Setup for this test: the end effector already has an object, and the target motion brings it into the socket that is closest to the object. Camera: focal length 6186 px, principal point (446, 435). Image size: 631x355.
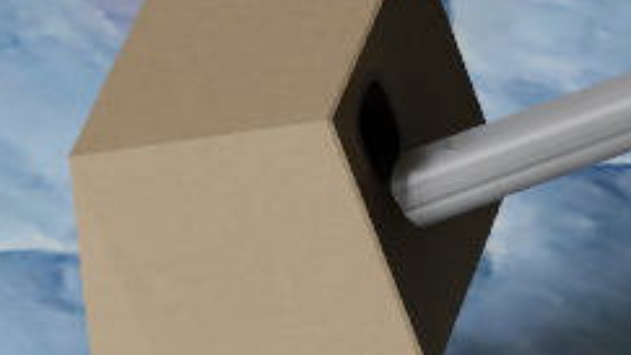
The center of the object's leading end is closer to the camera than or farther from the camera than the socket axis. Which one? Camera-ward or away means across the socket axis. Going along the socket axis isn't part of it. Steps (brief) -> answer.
Leading end at (405, 192), socket at (379, 131)
Gap along the axis ≈ 1.5 mm
Pushed straight in, it lands at (393, 194)
Its miss has a component of 5.1 px farther from the camera
Scale that way ≈ 3.4 px/mm
Offset = 5.1 / 3.4 = 1.5 mm
Final answer: Farther

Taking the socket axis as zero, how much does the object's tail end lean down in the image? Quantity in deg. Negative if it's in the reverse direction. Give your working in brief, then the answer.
Leading end at (405, 192)
20 mm back along its center line: (565, 135)
If it were straight, that would be at (577, 169)
The difference has a component of 35.2 px up in the image
At about 9.3 px/mm, that's 35.2 / 9.3 = 3.8 mm
Its tail end leans asin(3.8 / 20) = 11° that way, so its leading end points down in the image
Final answer: -11

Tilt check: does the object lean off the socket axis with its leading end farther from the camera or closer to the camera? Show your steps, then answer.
If it were straight, the object would be seen about 68° from end-on
It's seen about 65° from end-on
Its tail end leans 68 - 65 = 3° closer to the camera, so its leading end points farther from the camera
Final answer: Farther

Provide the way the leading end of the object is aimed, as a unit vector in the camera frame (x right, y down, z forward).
[-0.86, 0.29, 0.42]

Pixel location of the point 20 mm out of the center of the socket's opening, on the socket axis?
(550, 107)

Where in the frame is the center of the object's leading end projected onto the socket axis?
(391, 129)
